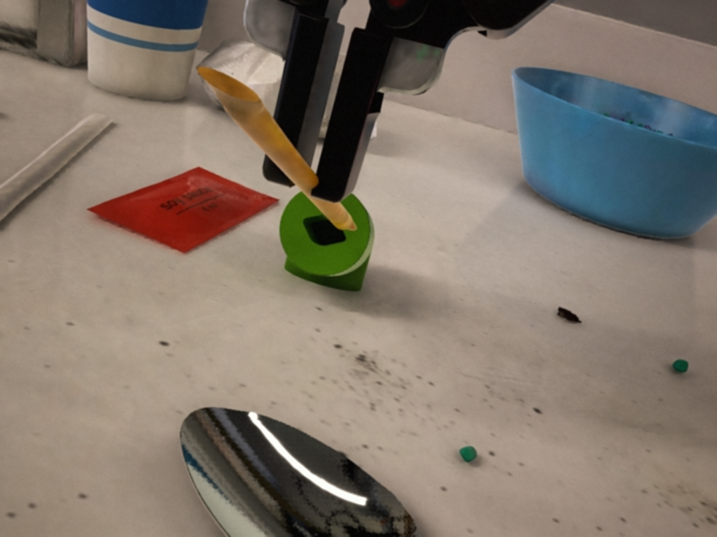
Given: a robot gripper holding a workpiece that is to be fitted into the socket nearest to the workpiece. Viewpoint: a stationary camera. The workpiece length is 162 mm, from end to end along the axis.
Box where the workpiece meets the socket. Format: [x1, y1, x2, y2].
[290, 150, 430, 290]
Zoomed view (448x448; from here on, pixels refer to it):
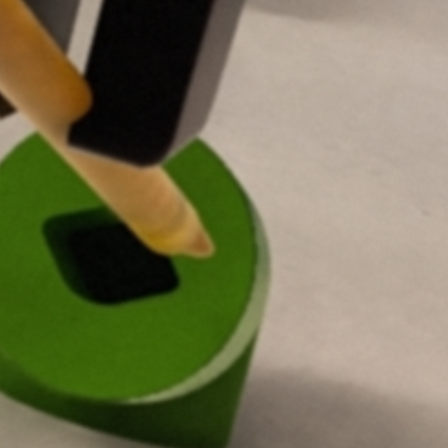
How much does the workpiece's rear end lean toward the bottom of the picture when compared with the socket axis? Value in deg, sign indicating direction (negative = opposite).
-2
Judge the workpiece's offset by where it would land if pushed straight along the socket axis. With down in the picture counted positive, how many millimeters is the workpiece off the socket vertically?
-1 mm
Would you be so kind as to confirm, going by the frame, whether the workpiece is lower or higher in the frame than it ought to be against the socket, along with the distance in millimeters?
Higher, 1 mm
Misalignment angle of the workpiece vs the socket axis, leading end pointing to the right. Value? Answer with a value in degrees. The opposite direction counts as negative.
0
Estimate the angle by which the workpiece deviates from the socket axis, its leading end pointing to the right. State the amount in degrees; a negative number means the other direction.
0
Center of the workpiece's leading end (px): (175, 233)
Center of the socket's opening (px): (110, 254)
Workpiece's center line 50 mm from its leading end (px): (121, 170)
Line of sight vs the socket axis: 8°
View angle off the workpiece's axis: 8°
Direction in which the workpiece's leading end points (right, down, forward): [0.08, 0.05, 1.00]
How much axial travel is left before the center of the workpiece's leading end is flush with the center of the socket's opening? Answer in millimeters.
Hard to tell from nearly end-on: probably 6 to 34 mm. A side view would settle it.
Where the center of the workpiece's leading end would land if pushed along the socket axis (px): (187, 242)
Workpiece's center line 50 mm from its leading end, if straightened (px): (119, 189)
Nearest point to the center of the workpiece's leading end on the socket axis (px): (94, 245)
